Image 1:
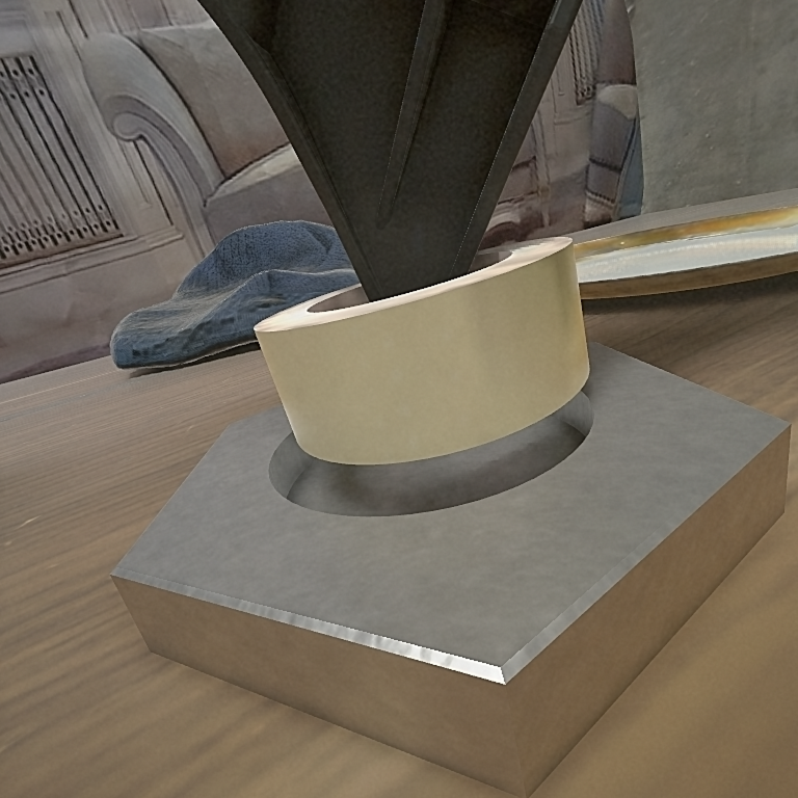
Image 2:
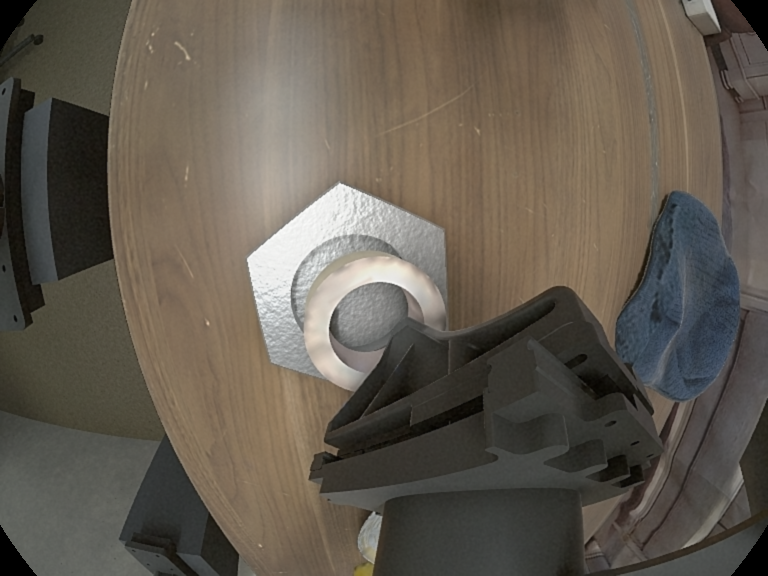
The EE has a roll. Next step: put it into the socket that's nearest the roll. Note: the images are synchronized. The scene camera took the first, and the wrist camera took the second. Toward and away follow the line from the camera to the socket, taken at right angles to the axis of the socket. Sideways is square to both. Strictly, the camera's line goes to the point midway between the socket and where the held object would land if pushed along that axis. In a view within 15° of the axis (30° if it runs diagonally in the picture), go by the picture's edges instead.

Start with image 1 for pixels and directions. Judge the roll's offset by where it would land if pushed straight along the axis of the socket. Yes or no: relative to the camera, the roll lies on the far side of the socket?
Yes

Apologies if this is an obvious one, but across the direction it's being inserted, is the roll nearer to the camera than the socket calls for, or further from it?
further

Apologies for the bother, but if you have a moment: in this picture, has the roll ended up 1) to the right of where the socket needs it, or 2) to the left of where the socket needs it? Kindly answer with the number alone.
1

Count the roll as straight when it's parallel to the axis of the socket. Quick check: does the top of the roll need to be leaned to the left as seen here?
No.

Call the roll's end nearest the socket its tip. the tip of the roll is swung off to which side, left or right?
right

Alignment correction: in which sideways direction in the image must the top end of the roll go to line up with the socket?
Right
